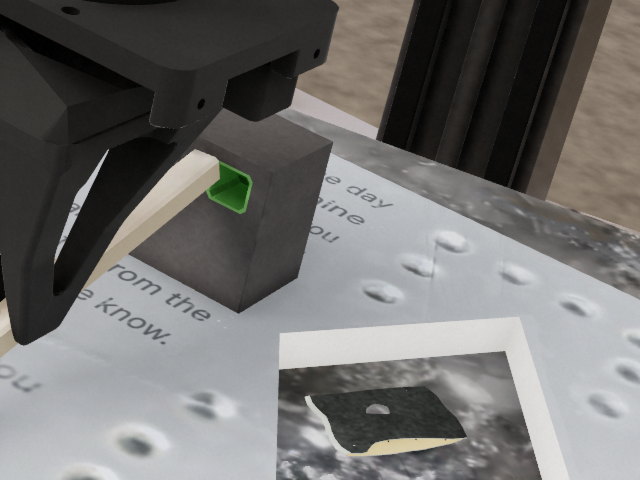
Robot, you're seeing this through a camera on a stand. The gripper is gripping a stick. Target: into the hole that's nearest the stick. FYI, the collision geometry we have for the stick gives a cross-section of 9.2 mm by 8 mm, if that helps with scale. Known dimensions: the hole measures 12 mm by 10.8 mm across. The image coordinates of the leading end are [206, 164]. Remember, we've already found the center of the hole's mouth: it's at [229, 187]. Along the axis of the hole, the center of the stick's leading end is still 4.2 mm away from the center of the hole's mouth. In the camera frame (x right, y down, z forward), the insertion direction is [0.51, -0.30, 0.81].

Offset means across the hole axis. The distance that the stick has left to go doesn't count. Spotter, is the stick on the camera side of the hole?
No
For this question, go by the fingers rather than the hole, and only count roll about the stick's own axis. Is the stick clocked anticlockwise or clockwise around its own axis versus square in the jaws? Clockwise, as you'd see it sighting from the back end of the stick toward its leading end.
Anticlockwise
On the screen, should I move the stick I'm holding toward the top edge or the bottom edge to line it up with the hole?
bottom
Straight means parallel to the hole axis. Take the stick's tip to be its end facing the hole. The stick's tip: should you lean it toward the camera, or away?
away
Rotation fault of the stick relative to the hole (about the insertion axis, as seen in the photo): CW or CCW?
CCW
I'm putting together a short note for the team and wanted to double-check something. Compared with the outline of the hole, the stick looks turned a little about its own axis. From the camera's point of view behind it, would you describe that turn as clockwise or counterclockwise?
Counterclockwise
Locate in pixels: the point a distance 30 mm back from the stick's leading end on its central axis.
[139, 218]
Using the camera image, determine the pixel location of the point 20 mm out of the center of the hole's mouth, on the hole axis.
[188, 207]
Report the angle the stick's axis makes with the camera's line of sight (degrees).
50.2°
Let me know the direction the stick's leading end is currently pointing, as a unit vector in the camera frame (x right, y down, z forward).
[0.56, -0.51, 0.66]
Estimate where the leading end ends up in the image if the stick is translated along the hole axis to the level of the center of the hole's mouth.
[214, 161]
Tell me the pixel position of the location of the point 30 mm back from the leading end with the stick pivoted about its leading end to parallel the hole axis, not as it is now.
[142, 194]
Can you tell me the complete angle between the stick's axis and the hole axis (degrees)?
15.1°
